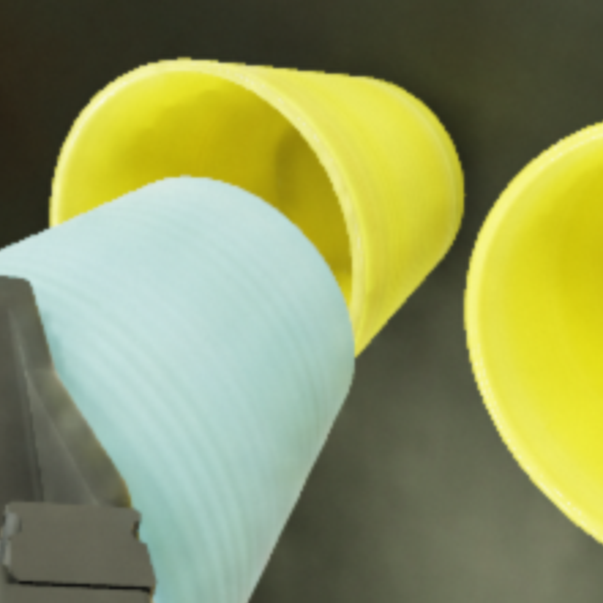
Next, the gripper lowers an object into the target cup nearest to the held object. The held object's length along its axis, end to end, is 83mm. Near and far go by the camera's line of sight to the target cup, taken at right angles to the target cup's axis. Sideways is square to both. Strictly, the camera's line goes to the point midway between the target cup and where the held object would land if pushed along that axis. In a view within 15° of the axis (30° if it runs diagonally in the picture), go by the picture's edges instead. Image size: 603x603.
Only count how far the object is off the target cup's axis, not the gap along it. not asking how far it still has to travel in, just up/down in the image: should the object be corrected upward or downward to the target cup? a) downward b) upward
b
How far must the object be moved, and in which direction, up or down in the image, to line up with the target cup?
13.4 mm up
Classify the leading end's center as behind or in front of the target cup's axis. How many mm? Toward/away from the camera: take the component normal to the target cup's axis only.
In front, 11.9 mm
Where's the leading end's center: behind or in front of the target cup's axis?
In front
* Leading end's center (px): (225, 306)
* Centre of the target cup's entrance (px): (192, 245)
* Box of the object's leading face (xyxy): [109, 173, 358, 434]
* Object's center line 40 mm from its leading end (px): (106, 422)
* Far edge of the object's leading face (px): (131, 339)
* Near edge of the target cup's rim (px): (333, 183)
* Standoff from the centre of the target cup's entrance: 13.9 mm
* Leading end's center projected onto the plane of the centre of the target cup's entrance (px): (261, 289)
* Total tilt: 14 deg
